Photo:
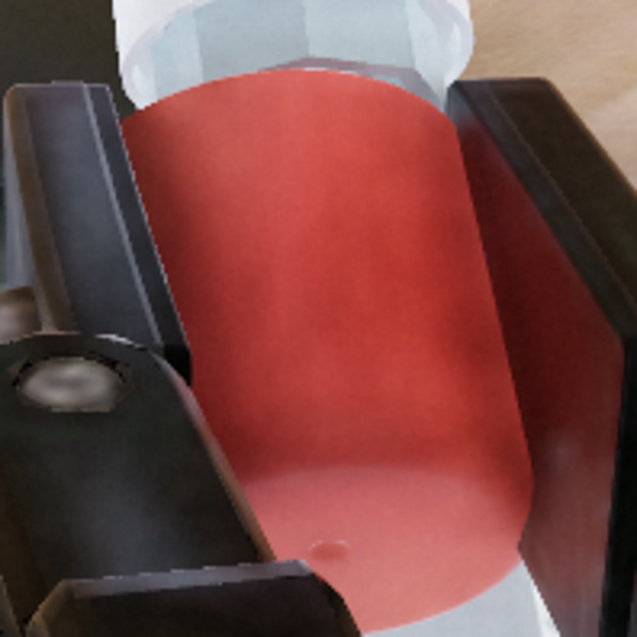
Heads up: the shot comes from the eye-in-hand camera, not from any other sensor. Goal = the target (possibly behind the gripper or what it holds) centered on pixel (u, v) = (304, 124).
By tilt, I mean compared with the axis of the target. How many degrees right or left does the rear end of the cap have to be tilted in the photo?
2° left.

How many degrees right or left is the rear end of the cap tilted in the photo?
2° right.

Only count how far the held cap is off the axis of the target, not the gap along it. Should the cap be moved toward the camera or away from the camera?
toward the camera

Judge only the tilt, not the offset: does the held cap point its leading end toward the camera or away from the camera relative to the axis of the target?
Away

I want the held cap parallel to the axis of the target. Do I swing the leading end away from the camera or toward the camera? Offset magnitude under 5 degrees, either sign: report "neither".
Toward
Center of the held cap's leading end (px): (267, 187)
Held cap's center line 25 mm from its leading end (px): (325, 531)
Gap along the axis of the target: 3.0 mm
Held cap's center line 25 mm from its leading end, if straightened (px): (315, 557)
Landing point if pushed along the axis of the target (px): (262, 146)
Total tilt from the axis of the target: 9 degrees
